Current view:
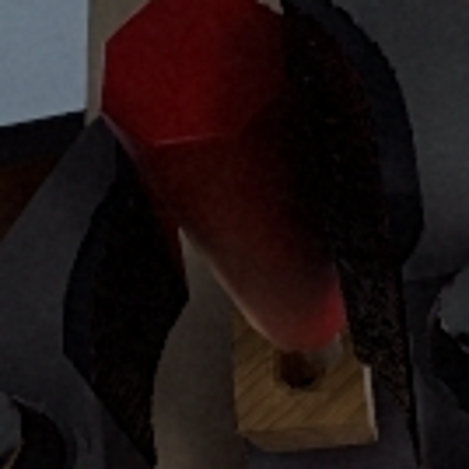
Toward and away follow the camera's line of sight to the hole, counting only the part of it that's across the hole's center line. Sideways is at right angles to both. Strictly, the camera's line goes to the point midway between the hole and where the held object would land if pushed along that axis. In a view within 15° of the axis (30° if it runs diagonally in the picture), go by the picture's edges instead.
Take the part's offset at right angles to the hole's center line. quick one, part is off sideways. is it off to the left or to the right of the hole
to the right
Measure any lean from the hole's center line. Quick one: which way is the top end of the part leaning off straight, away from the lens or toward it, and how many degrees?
Toward the lens, 3°
